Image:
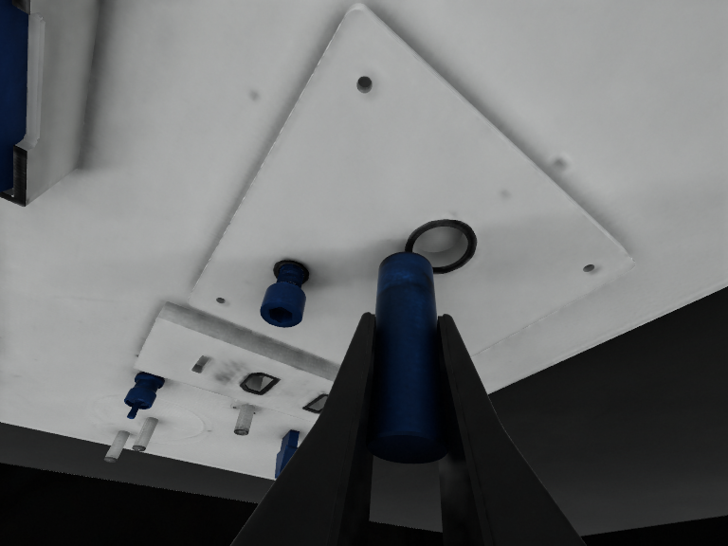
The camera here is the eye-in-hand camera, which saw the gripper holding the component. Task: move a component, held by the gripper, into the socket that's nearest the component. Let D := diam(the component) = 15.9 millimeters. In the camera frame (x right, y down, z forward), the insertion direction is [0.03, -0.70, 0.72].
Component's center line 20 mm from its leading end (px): (405, 325)
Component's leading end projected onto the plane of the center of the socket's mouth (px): (403, 251)
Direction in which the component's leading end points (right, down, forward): [0.08, -0.69, 0.72]
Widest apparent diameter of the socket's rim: 56 px
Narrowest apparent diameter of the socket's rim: 41 px
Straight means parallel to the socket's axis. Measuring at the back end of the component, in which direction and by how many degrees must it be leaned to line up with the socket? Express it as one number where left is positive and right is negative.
-3°
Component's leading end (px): (405, 271)
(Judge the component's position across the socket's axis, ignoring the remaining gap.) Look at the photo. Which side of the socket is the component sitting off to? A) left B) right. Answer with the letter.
A
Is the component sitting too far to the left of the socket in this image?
Yes
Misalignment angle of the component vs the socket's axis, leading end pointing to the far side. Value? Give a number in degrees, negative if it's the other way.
1
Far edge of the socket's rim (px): (442, 268)
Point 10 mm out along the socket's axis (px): (444, 271)
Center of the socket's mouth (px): (440, 248)
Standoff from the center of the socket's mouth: 8.7 mm
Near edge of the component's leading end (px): (401, 250)
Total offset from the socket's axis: 11.3 mm
